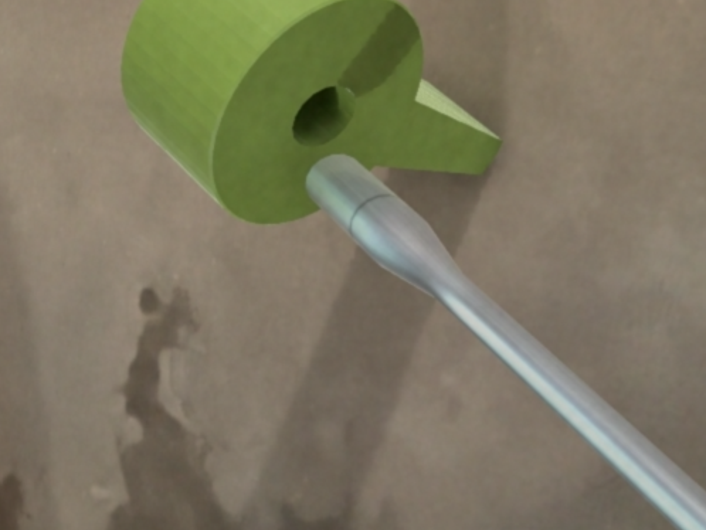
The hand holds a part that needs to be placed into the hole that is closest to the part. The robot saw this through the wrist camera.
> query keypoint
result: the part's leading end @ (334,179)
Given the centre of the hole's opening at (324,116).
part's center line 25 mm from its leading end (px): (391,231)
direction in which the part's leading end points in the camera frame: [-0.58, -0.50, 0.65]
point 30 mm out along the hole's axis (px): (409,189)
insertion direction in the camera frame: [-0.69, -0.60, 0.41]
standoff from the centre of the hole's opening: 13.6 mm
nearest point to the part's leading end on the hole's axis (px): (361,148)
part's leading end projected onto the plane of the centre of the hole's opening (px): (297,147)
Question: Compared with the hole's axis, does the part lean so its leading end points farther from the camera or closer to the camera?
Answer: farther
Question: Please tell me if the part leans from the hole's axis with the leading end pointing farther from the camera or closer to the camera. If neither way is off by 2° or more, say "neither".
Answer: farther
